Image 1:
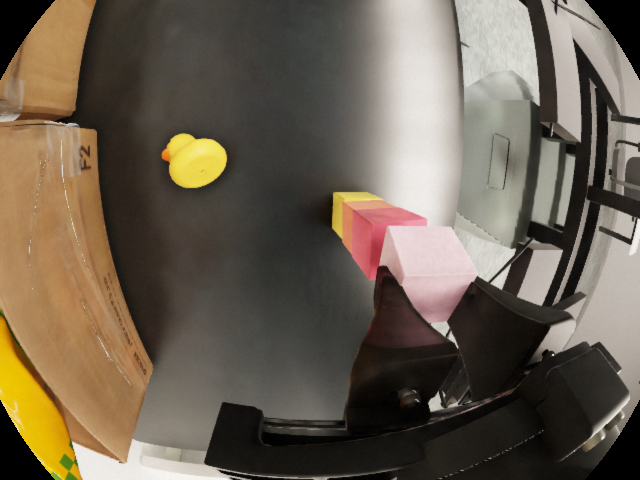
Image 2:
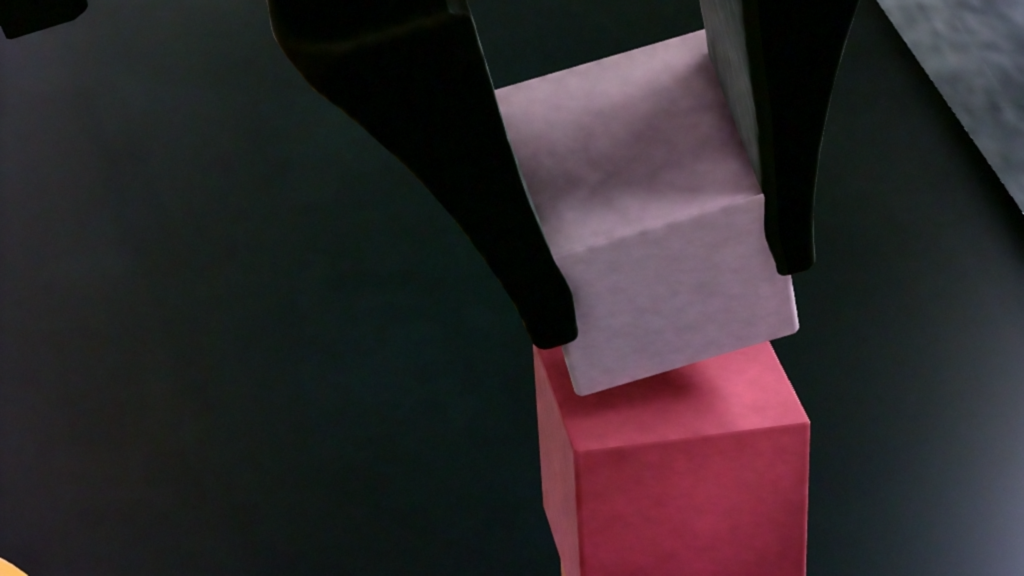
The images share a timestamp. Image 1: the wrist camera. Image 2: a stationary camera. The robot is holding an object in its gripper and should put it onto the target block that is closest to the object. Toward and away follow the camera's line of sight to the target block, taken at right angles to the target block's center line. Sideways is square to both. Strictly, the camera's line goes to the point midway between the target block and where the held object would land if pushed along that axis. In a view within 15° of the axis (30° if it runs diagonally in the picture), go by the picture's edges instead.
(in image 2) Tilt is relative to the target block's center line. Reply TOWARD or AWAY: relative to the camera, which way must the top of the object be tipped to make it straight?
AWAY
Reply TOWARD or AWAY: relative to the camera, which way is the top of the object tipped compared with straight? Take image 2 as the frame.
TOWARD
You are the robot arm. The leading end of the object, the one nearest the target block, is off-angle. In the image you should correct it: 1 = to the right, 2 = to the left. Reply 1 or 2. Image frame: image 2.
2
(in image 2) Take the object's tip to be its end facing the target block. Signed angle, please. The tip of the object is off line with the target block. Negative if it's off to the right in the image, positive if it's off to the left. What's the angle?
-8°
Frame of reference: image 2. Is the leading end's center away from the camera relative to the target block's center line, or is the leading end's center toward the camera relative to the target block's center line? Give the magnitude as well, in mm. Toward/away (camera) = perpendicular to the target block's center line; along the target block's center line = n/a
Away, 4.2 mm
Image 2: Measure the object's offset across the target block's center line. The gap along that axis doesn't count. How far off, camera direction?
4.2 mm too far from the camera.
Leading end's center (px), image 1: [412, 252]
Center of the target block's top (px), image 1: [399, 250]
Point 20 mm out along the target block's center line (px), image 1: [417, 264]
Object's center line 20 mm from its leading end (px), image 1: [423, 280]
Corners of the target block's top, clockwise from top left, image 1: [371, 222], [428, 218], [421, 272], [368, 281]
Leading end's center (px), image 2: [659, 281]
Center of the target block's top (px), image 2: [666, 372]
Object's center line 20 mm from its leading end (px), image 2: [640, 197]
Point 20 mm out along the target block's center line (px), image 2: [665, 262]
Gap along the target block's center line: 14.2 mm
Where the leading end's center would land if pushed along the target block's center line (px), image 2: [660, 358]
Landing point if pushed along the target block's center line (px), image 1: [400, 243]
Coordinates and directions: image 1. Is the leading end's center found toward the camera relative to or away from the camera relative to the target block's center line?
Toward
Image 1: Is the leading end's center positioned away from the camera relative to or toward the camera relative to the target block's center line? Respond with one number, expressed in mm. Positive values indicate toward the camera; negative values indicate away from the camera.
2.5
